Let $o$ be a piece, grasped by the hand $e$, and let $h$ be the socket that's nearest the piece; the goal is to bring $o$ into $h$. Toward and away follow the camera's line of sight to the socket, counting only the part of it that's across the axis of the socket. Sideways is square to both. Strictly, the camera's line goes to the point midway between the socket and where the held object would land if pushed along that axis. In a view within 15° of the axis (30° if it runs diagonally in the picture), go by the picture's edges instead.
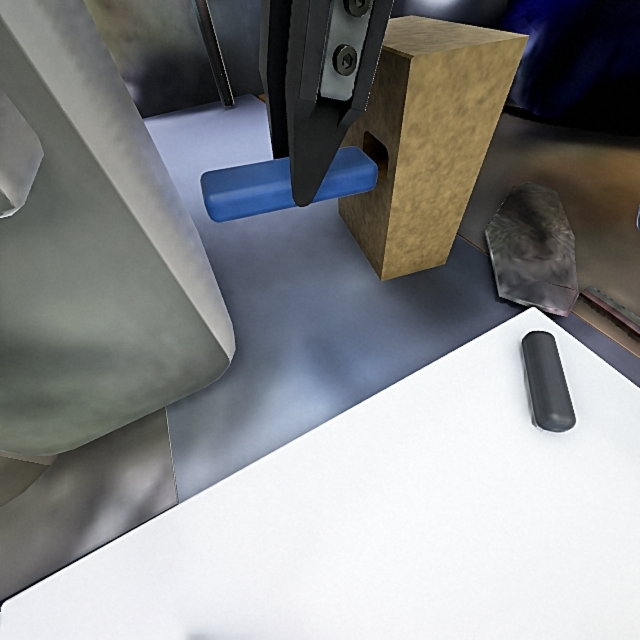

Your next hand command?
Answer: Tilt the piece's tail end 5° away from the camera, pivoting on its leading end. Move the piece 3 mm up in the image and 4 mm toward the camera. Then push it straight in.
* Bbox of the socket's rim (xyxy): [362, 130, 388, 182]
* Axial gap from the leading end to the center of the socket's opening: 2 mm
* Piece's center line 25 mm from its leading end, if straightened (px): (311, 179)
